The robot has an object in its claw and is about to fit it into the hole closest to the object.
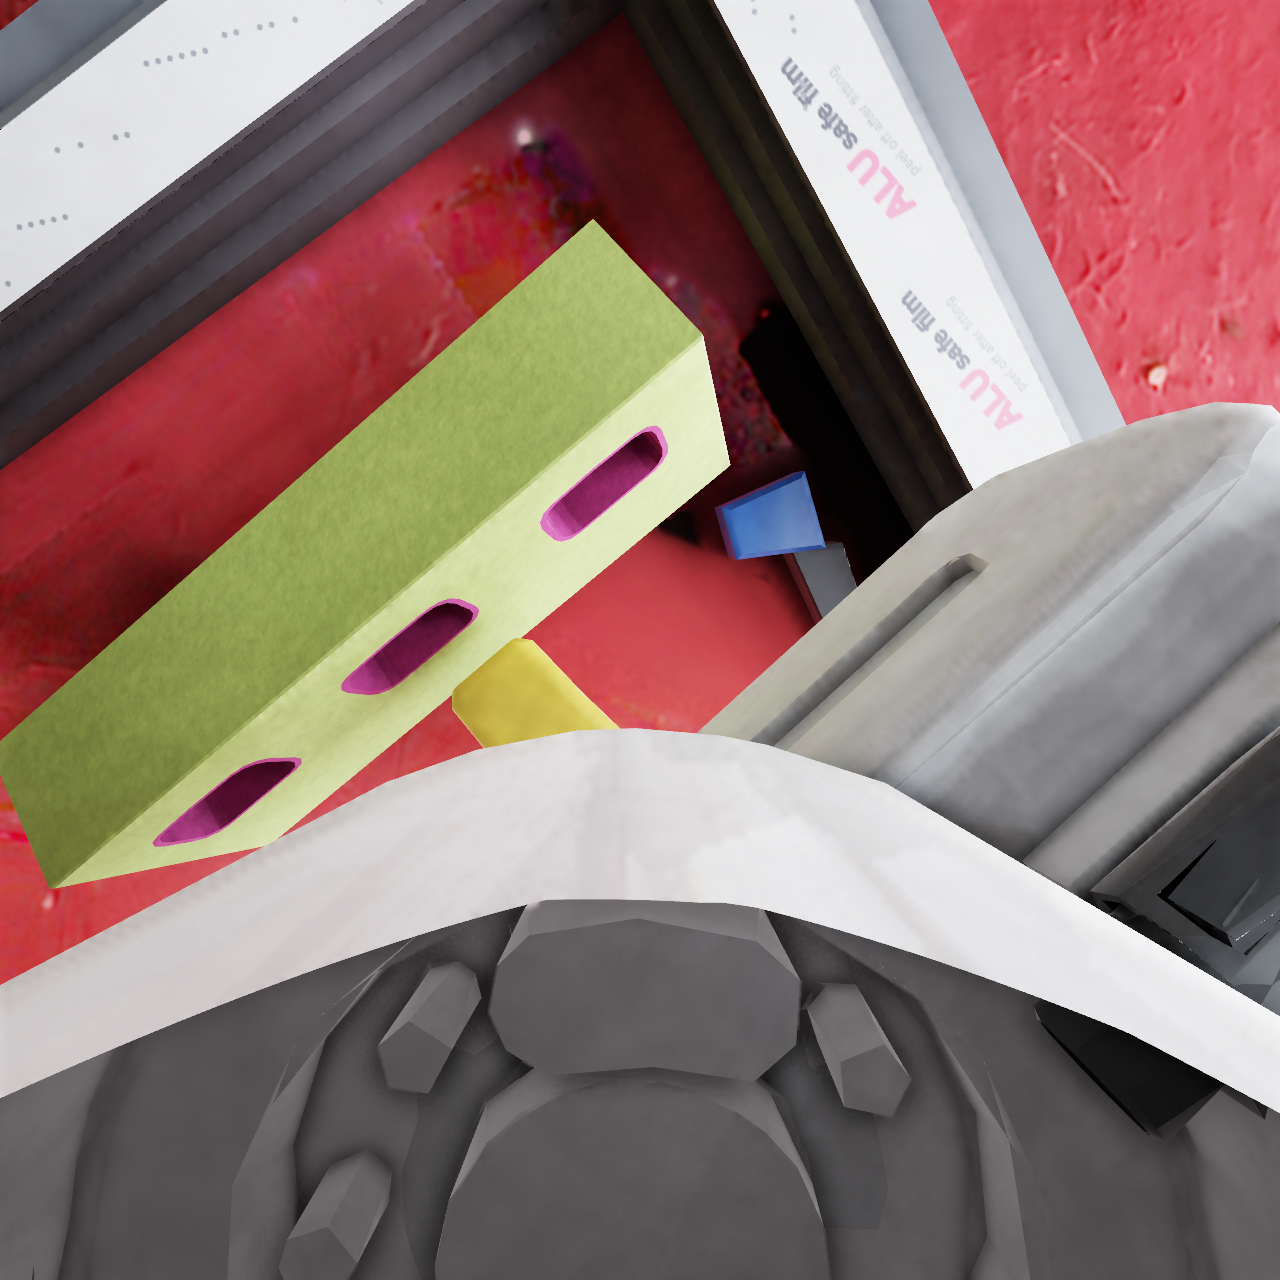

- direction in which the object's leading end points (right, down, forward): [-0.67, -0.73, 0.11]
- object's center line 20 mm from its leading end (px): (536, 723)
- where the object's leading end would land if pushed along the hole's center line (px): (462, 631)
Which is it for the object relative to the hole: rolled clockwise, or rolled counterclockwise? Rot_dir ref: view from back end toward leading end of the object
clockwise
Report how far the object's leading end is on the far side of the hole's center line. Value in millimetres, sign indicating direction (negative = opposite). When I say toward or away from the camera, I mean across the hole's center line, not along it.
8
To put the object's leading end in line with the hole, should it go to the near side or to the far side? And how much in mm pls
near side, 8 mm
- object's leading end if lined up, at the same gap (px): (436, 685)
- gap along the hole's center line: 12 mm
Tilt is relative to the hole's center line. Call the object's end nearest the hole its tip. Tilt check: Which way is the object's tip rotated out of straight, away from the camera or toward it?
The tip is rotated 7° toward the camera.
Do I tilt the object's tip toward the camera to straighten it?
No.
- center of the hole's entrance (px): (412, 648)
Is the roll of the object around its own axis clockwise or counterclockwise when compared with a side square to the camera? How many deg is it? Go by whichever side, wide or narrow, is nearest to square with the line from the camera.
counterclockwise, 2 degrees
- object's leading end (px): (486, 666)
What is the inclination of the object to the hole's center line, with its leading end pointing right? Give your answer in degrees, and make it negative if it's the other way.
-6
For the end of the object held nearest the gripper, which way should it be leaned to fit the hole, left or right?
left
